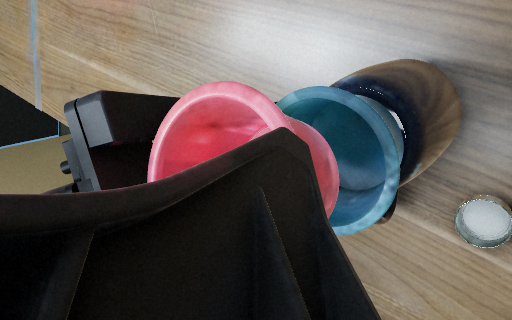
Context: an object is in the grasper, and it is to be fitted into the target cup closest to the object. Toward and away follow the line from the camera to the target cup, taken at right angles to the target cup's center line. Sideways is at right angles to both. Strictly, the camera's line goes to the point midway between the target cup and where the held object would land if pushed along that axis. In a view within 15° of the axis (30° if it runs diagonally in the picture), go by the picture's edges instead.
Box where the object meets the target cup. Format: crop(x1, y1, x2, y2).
crop(160, 30, 450, 320)
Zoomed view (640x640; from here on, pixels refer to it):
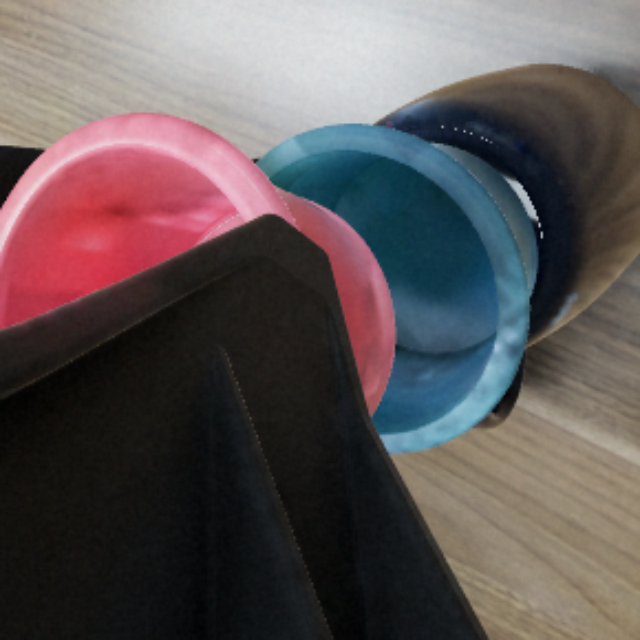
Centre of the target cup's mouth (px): (351, 297)
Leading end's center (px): (273, 330)
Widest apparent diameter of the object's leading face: 269 px
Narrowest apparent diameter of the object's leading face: 227 px
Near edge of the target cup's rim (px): (474, 226)
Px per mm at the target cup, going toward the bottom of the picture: 4.5
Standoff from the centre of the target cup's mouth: 2.9 cm
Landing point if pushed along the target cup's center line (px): (339, 293)
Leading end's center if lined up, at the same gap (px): (286, 336)
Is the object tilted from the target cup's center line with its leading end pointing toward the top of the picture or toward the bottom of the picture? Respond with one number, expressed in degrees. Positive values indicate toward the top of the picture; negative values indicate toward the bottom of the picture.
-13
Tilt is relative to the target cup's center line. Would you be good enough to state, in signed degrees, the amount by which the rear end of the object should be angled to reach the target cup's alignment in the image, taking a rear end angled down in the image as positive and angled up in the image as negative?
+13°
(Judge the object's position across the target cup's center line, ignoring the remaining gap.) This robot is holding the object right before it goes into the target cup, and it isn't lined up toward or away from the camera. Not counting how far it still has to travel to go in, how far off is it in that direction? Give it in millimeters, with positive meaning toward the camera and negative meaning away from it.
-2 mm
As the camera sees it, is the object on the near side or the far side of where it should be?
the far side
